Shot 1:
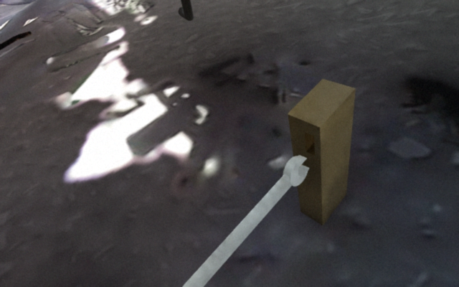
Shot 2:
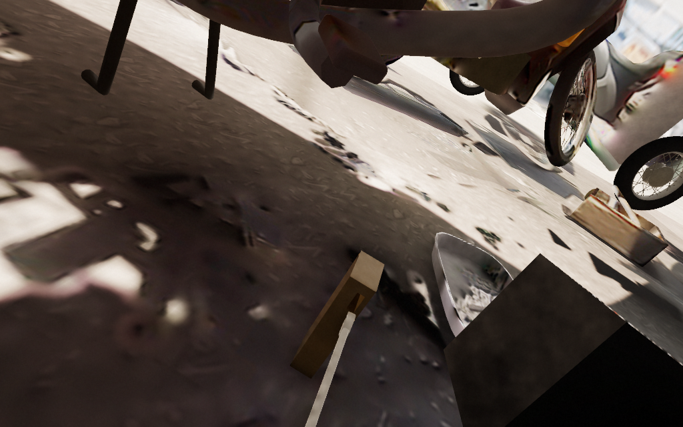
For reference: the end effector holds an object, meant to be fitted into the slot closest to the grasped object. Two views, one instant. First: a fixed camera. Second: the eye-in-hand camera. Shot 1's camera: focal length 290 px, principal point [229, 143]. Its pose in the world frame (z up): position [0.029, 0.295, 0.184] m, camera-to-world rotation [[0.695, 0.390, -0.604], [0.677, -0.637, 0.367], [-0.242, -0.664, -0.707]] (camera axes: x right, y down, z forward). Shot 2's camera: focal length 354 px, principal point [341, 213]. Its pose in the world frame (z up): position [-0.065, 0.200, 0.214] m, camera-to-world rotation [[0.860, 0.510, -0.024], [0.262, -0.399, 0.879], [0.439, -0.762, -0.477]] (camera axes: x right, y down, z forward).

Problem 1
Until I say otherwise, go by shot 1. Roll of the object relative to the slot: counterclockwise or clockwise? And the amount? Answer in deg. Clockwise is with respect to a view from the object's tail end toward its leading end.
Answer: 8° counterclockwise
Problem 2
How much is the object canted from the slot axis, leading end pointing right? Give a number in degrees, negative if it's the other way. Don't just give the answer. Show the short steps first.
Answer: Leading end at [304, 161]
50 mm back along its center line: [241, 231]
If it were straight, that would be at [242, 232]
The difference has a component of 0.5 px left
At about 2.21 px/mm, that's 0.5 / 2.21 = 0.2 mm
Its tail end leans asin(0.2 / 50) = 0° that way
Final answer: 0
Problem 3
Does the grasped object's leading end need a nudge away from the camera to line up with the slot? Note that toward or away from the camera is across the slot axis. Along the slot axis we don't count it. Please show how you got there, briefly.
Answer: Shot 1: leading end at [304, 161], slot at [309, 144]
Shot 2: leading end at [350, 317], slot at [355, 302]
Let g be the gap along the axis, d the offset away from shot 1's camera, and s the offset to the right in shot 1
s ≈ 3.9 mm
In shot 1 it looks 8.7 mm out along the axis: 0.85 g + 0.53 d - 0.01 s = 8.7
In shot 2 it looks -0.1 mm across the axis (right is positive): -0.63 d + 0.78 s = -0.1
Solving: g = 7.2 mm, d = 5.0 mm
Final answer: No
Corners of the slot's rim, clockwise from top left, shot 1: [304, 131], [314, 135], [314, 155], [306, 151]
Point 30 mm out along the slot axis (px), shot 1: [274, 183]
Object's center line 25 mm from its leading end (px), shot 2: [339, 345]
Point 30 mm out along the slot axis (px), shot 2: [343, 335]
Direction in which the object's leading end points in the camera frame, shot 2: [0.26, -0.39, 0.88]
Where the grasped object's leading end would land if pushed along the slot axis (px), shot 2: [352, 309]
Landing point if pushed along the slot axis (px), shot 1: [312, 152]
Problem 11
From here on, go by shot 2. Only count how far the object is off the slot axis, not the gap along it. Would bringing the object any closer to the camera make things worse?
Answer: No
